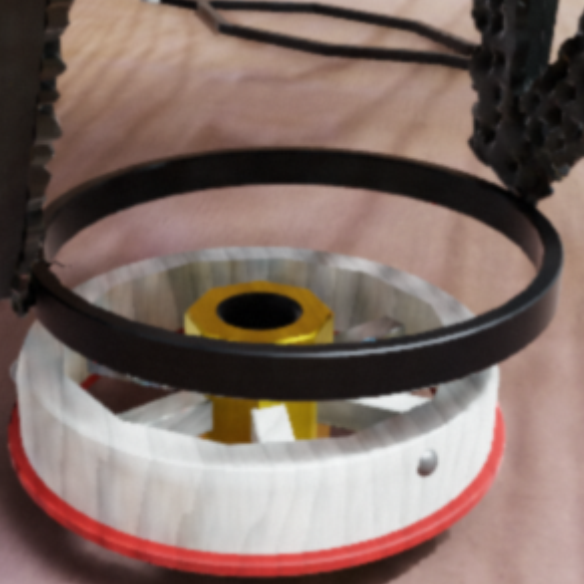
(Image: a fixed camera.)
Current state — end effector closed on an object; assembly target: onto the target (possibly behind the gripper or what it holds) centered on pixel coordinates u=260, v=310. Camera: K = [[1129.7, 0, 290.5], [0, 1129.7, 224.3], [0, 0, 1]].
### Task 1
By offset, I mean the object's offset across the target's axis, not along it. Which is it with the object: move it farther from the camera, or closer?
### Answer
Move it closer to the camera, 3 mm.

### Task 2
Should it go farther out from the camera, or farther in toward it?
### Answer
Farther in toward the camera, 3 mm.

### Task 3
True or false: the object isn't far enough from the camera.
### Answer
False

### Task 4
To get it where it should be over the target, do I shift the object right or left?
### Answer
left

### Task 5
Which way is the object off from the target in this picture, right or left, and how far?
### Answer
Right, 4 mm
